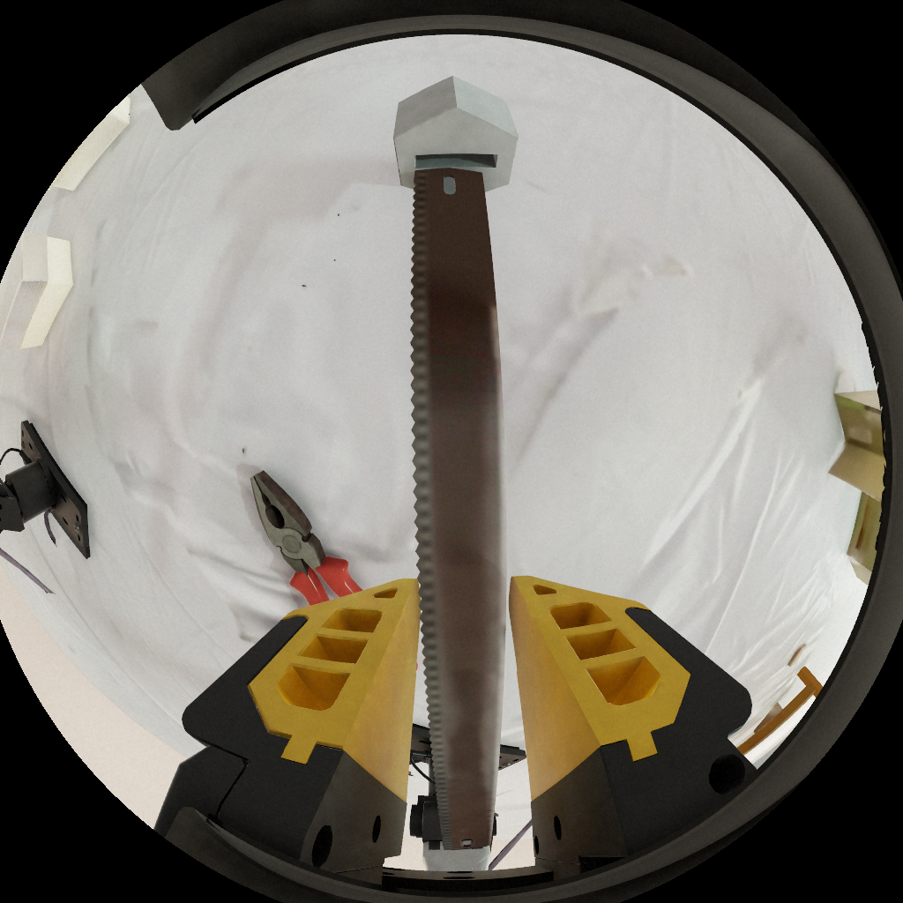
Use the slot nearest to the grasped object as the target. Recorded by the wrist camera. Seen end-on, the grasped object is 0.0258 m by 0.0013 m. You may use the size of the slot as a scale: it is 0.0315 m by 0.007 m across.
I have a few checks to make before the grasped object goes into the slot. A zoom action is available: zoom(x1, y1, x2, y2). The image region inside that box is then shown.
zoom(390, 120, 610, 340)
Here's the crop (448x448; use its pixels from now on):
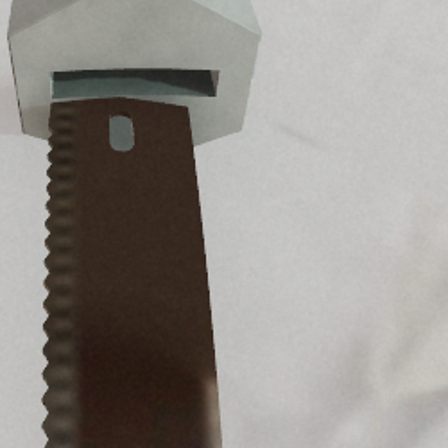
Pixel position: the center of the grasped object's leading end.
(119, 99)
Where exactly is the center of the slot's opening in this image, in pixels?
(134, 82)
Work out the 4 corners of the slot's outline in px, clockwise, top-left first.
(49, 72), (219, 70), (216, 96), (52, 98)
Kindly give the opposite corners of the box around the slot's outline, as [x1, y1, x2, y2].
[49, 70, 219, 98]
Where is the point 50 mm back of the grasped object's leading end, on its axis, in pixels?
(128, 299)
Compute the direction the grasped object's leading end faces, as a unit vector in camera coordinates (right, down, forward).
[-0.03, -1.00, 0.03]
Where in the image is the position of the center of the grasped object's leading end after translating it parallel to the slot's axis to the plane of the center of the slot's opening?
(119, 90)
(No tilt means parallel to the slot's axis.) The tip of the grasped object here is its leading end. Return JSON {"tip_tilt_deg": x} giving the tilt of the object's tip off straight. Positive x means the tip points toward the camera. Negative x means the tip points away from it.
{"tip_tilt_deg": 3}
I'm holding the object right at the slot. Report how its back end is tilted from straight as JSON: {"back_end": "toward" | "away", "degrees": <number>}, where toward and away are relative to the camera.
{"back_end": "away", "degrees": 3}
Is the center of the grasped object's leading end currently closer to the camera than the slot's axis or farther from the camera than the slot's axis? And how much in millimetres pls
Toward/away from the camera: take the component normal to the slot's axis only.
Farther, 2 mm
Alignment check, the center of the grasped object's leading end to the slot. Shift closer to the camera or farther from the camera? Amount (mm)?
Closer, 2 mm
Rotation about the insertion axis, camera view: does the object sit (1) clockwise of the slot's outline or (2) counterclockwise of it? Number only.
1
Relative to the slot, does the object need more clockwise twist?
No.
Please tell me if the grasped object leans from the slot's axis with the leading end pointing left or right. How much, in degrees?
Right, 1°
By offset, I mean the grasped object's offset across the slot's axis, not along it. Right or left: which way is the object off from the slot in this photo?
It's off to the left.
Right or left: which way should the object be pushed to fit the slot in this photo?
It should be pushed to the right.
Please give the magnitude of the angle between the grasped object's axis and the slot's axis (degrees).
3°
